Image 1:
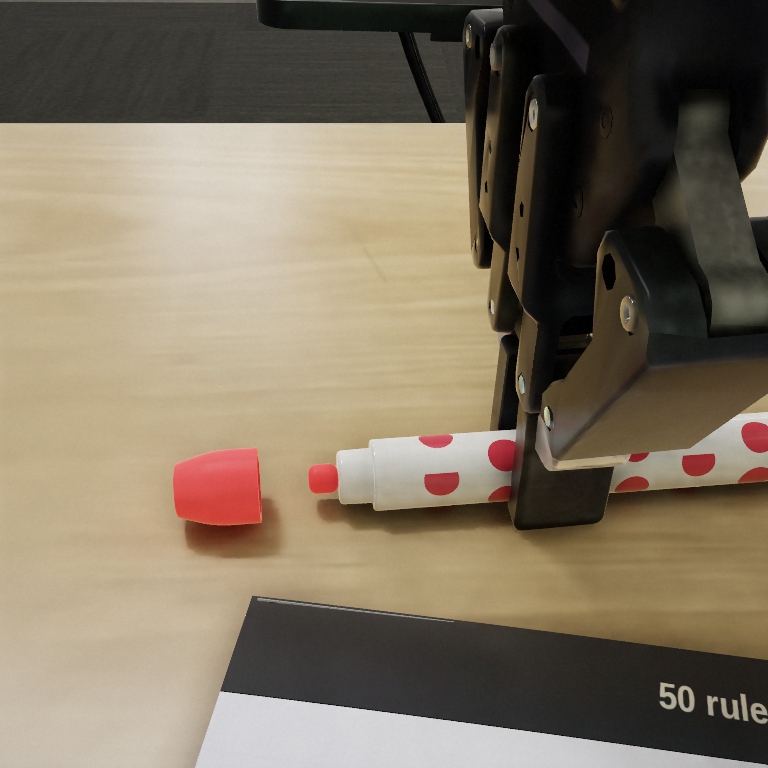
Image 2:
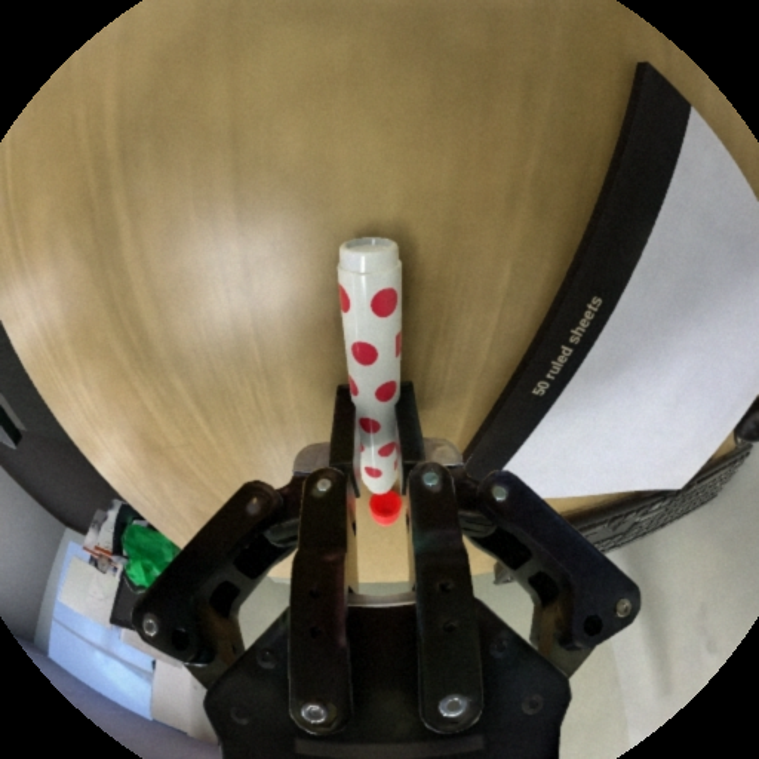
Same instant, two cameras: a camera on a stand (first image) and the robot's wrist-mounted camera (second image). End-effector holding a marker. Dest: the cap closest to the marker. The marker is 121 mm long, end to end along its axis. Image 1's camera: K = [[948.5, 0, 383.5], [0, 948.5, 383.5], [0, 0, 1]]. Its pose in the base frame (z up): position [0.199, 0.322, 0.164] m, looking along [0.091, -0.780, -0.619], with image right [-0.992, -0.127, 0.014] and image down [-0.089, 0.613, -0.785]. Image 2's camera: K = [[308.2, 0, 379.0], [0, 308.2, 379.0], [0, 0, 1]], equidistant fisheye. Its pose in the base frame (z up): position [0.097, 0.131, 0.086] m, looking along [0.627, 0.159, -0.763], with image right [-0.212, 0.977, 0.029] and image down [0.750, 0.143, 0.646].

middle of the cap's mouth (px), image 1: (259, 485)
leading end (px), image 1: (308, 479)
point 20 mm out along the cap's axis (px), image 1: (345, 479)
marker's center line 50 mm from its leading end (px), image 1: (516, 464)
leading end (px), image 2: (380, 490)
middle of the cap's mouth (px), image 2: (385, 503)
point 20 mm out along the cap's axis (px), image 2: (384, 485)
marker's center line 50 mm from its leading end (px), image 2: (377, 428)
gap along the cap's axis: 11.4 mm
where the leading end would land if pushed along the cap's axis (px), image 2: (380, 500)
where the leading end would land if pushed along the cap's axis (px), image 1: (259, 483)
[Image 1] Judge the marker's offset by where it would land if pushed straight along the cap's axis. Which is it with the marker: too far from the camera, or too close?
Too far from the camera, 3.0 mm.
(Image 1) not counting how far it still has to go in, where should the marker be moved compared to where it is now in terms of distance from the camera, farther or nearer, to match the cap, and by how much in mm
nearer, 3.0 mm
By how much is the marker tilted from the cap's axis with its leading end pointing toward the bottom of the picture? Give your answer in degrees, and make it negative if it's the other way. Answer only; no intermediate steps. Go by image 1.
0
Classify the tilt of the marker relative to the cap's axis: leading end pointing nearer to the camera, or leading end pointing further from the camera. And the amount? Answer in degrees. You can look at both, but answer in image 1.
0°
